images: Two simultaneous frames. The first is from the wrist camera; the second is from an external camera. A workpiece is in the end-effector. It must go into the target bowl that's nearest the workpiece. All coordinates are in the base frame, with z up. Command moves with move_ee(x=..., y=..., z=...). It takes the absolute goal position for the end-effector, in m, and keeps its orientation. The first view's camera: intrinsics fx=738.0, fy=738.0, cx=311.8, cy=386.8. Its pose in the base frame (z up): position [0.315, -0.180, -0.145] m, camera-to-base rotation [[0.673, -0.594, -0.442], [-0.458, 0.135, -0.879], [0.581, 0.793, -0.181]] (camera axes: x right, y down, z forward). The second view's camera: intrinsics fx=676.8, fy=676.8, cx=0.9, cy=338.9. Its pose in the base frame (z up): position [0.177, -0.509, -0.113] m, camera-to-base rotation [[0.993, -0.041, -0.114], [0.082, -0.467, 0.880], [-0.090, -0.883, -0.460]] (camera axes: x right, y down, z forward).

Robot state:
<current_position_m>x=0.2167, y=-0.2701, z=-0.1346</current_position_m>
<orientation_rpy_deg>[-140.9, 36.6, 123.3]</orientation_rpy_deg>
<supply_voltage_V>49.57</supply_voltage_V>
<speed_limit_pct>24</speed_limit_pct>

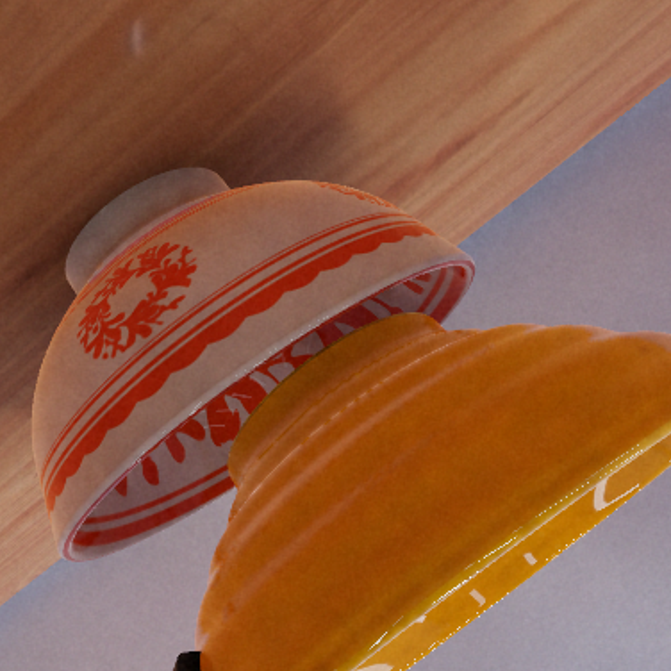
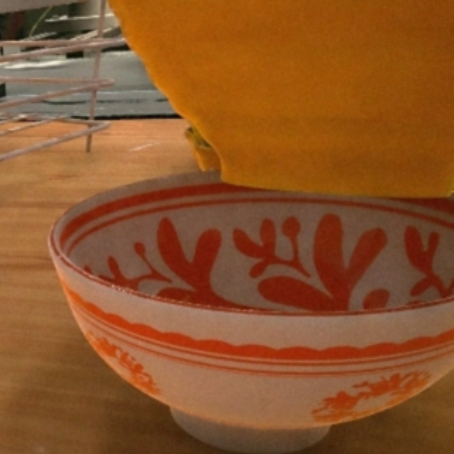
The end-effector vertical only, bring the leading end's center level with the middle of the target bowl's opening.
move_ee(x=0.2167, y=-0.2701, z=-0.1413)
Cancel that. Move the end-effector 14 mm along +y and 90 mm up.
move_ee(x=0.2167, y=-0.2561, z=-0.0446)
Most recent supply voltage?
49.57 V
